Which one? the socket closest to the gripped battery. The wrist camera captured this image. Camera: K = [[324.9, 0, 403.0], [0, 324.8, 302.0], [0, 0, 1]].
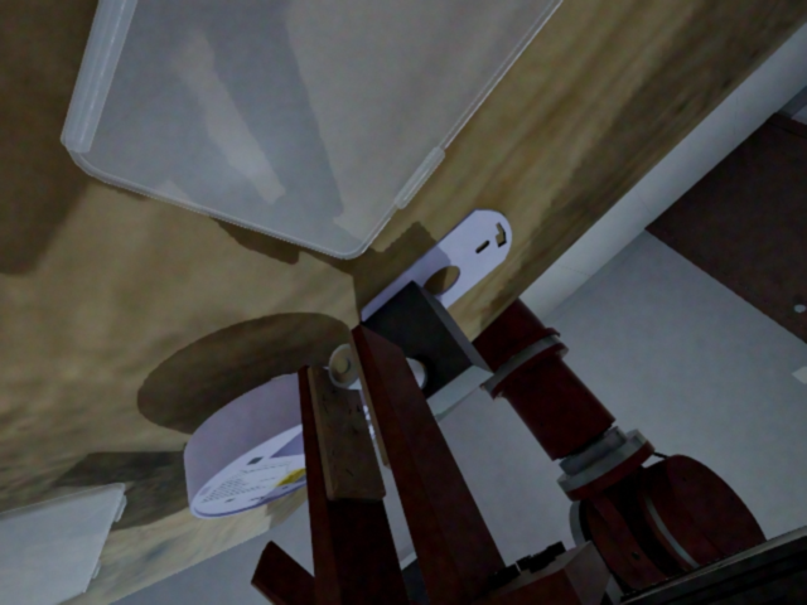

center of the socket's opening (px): (419, 370)
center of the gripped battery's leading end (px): (413, 376)
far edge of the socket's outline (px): (405, 367)
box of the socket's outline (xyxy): [404, 354, 435, 387]
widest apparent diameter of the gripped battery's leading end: 33 px
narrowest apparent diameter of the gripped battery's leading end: 28 px
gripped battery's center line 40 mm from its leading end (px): (359, 367)
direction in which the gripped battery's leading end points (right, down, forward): [0.48, 0.26, 0.84]
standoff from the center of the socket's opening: 4.5 mm
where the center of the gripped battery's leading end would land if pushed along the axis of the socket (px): (417, 377)
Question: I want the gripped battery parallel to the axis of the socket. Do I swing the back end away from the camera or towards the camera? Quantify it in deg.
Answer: towards, 1°
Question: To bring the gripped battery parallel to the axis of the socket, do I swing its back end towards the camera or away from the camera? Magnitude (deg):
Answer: towards, 1°
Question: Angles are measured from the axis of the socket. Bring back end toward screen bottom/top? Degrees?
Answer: Toward screen top, 2°
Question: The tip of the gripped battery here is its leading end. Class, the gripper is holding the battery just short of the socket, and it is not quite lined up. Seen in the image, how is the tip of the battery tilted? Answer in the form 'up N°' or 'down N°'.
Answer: up 2°
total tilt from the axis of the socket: 2°
